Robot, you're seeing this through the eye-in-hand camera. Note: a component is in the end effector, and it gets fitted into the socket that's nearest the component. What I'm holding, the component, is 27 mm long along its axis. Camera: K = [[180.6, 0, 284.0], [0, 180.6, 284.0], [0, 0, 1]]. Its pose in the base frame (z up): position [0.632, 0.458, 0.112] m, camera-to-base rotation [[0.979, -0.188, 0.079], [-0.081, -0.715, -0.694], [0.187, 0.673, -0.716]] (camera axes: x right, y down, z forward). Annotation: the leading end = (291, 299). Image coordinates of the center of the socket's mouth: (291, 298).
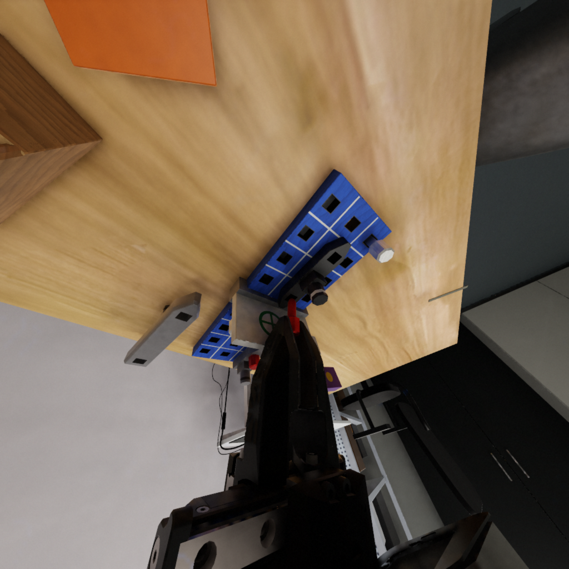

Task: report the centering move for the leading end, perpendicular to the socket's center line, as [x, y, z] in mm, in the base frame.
[-0.3, -0.4, 0.0]
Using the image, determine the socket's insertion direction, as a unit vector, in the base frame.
[0.00, 0.00, -1.00]
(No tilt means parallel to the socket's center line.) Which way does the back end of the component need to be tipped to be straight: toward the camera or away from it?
The back end needs to be tipped toward the camera.
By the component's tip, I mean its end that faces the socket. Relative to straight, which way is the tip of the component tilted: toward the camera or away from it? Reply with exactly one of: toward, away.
toward
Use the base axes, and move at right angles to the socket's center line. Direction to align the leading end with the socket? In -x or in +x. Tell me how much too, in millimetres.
0.3 mm -x
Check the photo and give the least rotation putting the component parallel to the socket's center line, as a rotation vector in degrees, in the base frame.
[-13, 14, 0]
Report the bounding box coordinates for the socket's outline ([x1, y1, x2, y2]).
[284, 293, 298, 303]
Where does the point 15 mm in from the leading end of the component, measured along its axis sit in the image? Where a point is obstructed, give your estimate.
(291, 318)
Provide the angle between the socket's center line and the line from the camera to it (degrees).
49
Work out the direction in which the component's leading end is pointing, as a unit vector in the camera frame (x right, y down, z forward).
[0.03, -0.84, 0.54]
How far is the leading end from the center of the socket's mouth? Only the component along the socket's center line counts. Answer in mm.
1.6 mm
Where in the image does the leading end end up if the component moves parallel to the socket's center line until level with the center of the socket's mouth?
(291, 298)
